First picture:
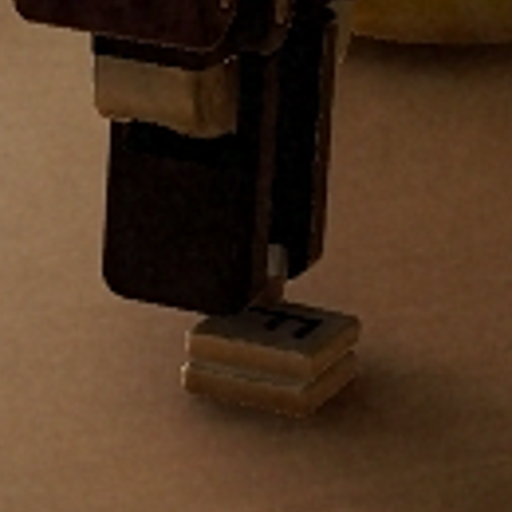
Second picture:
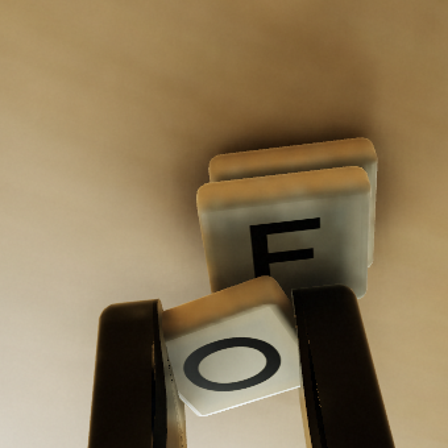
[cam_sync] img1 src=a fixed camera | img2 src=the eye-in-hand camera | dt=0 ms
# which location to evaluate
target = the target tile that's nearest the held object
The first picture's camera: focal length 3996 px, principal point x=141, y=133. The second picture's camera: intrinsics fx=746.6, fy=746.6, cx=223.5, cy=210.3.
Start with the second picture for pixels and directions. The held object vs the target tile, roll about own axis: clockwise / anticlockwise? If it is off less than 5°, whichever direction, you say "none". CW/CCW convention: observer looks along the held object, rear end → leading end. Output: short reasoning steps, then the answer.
Across its leading end, its midline runs from x=163, y=359 to x=301, y=313
Matched to the target tile, that would run from x=154, y=345 to x=306, y=328
So it's rolled about 20° anticlockwise
Answer: Anticlockwise
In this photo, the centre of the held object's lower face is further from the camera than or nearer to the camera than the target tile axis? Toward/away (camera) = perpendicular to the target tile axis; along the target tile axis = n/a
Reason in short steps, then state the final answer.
The second picture: leading end at x=230, y=337, target tile at x=288, y=257
The first picture: leading end at x=218, y=282, target tile at x=274, y=322
Let g be the gap along the axis, d the offset away from the second picture's camera, and s the offset to the right in the second picture
s ≈ -8.0 mm
In the second picture it looks 8.4 mm out along the axis: 0.72 g + 0.69 d + 0.05 s = 8.4
In the first picture it looks -8.1 mm across the axis (right is positive): -0.94 d - 0.35 s = -8.1
Solving: g = 1.1 mm, d = 11.6 mm
Answer: Further
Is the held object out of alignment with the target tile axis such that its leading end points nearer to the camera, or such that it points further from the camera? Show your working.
If it were straight, the held object would be seen about 51° from end-on
It's seen about 54° from end-on
Its rear end leans 54 - 51 = 3° further from the camera, so its leading end points nearer to the camera
Answer: Nearer
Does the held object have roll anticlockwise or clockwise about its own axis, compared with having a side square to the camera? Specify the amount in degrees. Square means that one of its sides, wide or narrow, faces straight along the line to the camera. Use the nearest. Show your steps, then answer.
Across its leading end, its midline runs from x=163, y=359 to x=301, y=313
Square to the camera, that would run from x=154, y=343 to x=306, y=330
So it's rolled about 22° anticlockwise
Answer: Anticlockwise, 22°
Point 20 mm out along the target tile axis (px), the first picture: x=284, y=181
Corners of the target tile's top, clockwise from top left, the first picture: x=182, y=329, x=238, y=288, x=365, y=314, x=312, y=357
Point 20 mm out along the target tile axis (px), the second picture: x=316, y=409
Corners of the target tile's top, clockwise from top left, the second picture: x=195, y=204, x=374, y=183, x=369, y=302, x=214, y=320
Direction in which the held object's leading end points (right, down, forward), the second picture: [-0.06, -0.70, 0.72]
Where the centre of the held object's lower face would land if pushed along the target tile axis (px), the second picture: x=230, y=331
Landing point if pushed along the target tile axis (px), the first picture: x=217, y=288
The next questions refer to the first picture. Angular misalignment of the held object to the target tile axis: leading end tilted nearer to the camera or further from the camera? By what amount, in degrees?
Nearer, 1°
